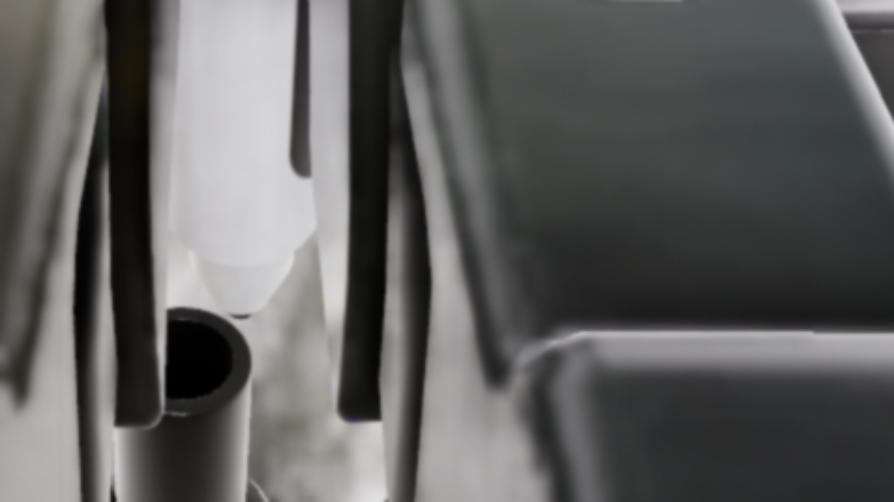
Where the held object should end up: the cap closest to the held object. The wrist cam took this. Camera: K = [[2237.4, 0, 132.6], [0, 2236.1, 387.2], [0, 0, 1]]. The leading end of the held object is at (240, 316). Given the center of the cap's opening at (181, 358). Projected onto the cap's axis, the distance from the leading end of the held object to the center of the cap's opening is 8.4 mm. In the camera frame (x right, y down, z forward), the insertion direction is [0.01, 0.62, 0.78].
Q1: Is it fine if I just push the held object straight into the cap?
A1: Not yet. Tilt the held object's tail end 12 degrees further from the camera, pivoting on its leading end. Move the held object 4.0 mm to the left and 3.0 mm further from the camera. Then slide it straight in.
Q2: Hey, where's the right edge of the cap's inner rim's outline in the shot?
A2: (233, 360)
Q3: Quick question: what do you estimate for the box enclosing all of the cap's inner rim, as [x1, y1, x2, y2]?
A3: [130, 319, 233, 399]
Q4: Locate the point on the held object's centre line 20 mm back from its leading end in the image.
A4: (243, 161)
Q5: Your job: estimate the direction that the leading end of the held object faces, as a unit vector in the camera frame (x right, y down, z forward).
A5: [0.03, 0.44, 0.90]
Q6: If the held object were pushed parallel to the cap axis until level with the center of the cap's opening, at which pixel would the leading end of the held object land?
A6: (237, 392)
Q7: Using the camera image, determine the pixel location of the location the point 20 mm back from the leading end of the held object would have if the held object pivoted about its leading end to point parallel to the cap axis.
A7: (249, 106)
